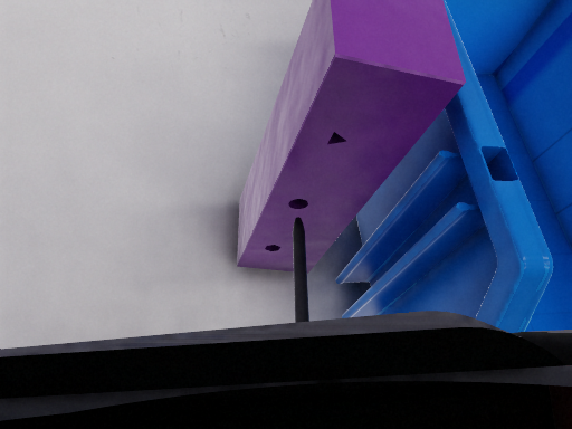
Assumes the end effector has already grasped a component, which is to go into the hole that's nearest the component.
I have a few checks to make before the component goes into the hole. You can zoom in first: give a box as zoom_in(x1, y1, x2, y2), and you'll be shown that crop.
zoom_in(250, 150, 410, 310)
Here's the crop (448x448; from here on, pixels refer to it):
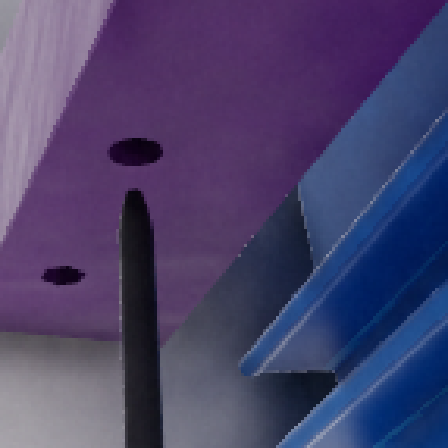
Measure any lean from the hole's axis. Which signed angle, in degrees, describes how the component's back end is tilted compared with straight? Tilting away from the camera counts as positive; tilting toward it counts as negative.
-8°
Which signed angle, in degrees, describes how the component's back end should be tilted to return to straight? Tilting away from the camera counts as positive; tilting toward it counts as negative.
+8°
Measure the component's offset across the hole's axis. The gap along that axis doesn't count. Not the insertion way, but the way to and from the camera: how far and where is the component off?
7 mm too close to the camera
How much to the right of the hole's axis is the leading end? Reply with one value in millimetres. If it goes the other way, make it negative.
0
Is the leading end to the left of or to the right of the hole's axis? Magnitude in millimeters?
0 mm
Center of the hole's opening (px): (135, 152)
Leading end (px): (134, 191)
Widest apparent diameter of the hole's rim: 55 px
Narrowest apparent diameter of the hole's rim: 28 px
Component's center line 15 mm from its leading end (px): (138, 296)
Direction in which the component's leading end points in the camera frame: [-0.02, -0.79, 0.62]
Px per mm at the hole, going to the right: 7.8
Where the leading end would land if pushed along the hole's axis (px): (132, 124)
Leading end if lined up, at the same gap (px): (137, 217)
